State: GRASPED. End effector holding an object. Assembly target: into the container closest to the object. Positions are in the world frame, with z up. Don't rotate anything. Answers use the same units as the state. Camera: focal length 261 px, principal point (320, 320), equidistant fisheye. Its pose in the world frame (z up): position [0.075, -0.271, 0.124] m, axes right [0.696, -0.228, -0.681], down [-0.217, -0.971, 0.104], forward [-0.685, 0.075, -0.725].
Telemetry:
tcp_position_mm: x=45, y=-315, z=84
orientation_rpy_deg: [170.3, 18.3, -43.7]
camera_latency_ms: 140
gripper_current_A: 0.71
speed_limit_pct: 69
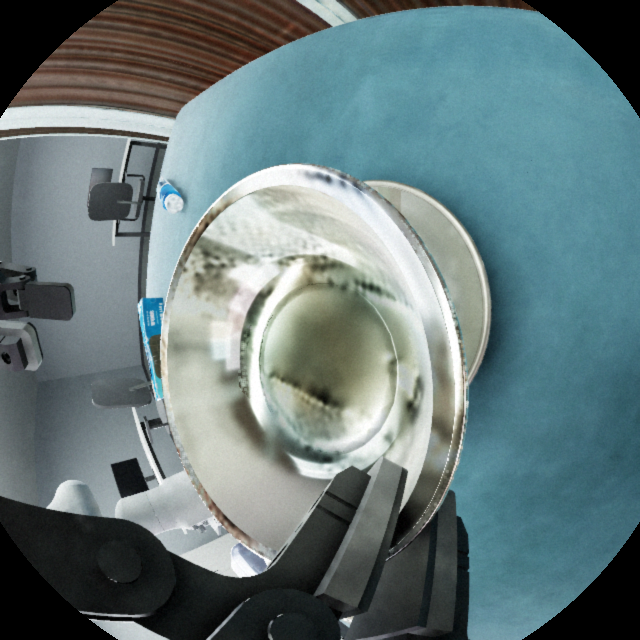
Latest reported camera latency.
140 ms

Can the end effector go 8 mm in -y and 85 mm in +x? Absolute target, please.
x=130, y=-323, z=84
